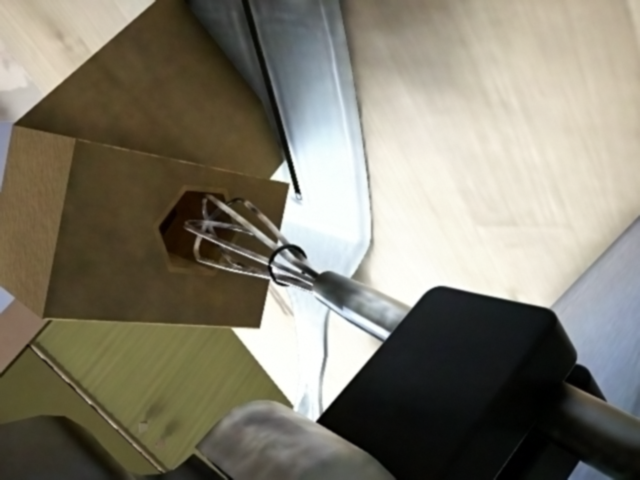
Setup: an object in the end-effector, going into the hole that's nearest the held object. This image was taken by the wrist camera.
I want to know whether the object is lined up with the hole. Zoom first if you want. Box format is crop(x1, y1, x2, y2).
crop(60, 50, 400, 390)
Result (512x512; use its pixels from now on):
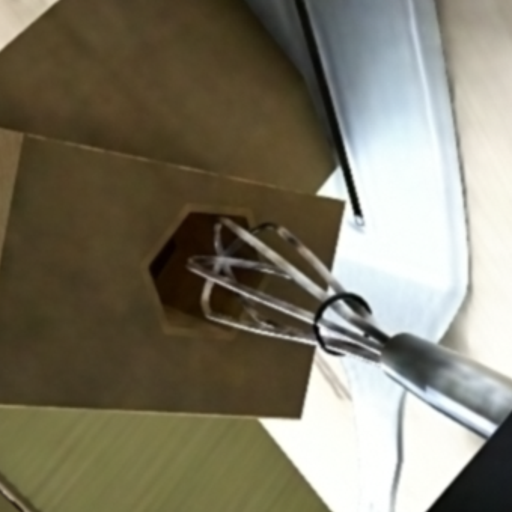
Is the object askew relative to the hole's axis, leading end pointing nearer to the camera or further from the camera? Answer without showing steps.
Further
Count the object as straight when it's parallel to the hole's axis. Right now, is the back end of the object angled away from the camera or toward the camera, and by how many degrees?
Toward the camera, 10.0 degrees
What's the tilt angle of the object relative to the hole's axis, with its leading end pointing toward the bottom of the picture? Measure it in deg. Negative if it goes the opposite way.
-3.9
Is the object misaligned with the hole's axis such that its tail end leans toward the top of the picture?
No
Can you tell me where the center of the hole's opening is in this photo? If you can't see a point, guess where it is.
(209, 272)
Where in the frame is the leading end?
(220, 259)
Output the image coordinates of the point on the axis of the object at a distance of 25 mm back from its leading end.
(275, 289)
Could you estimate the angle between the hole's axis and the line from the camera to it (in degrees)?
31.3
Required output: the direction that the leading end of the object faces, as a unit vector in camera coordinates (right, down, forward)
[-0.47, -0.20, 0.86]
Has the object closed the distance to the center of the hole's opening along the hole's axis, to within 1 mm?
Yes
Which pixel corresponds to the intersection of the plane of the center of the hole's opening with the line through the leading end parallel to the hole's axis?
(218, 259)
